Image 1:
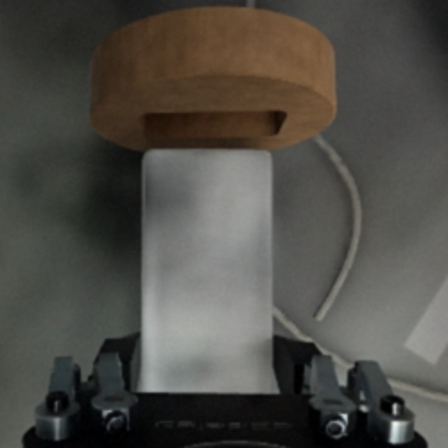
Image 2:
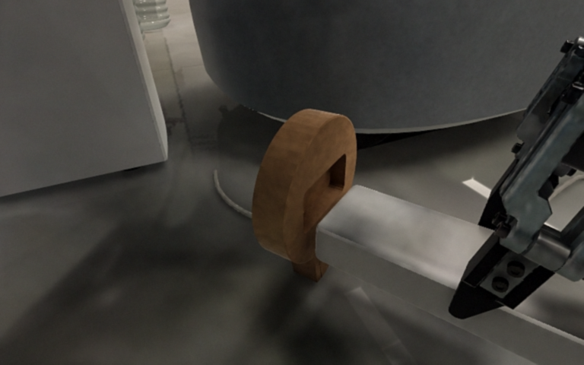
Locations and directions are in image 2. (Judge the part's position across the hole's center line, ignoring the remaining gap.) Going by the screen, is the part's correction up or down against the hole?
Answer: The correction is up on the screen.
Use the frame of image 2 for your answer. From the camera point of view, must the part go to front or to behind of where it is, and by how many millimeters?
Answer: To front, 10.4 mm
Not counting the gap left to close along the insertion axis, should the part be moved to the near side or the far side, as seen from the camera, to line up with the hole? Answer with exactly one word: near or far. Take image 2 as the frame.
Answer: near
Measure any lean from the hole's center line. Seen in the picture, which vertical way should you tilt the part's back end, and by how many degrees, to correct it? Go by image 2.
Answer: Up, 2°
